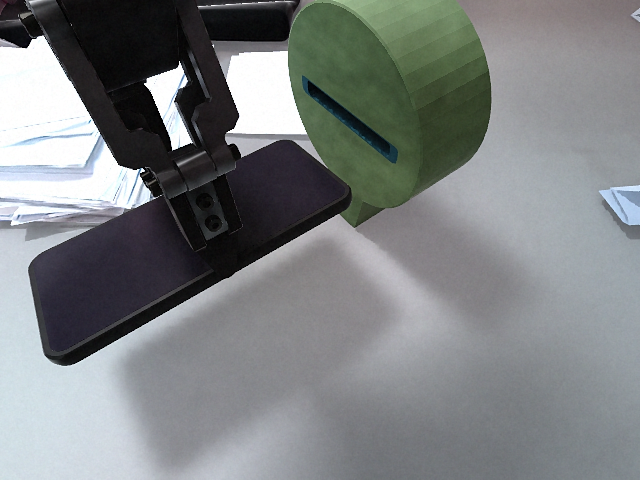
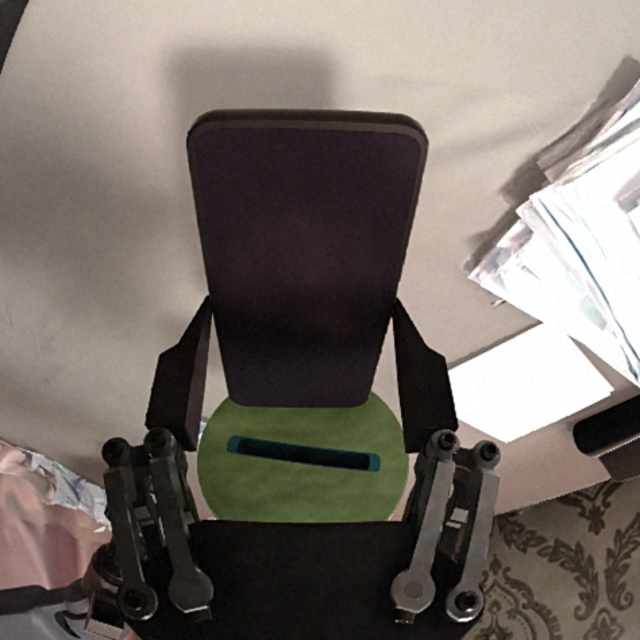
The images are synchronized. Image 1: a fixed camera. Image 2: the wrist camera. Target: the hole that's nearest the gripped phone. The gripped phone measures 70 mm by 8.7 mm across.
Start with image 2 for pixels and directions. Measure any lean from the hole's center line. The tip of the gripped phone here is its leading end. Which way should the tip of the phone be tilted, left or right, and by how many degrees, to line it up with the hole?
Right, 2 degrees

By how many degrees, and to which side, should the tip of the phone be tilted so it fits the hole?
2° to the right

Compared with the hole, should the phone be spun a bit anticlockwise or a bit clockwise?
clockwise

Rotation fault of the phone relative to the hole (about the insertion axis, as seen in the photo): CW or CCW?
CCW

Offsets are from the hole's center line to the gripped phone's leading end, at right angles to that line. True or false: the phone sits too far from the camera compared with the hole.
True

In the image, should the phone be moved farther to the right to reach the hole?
Yes
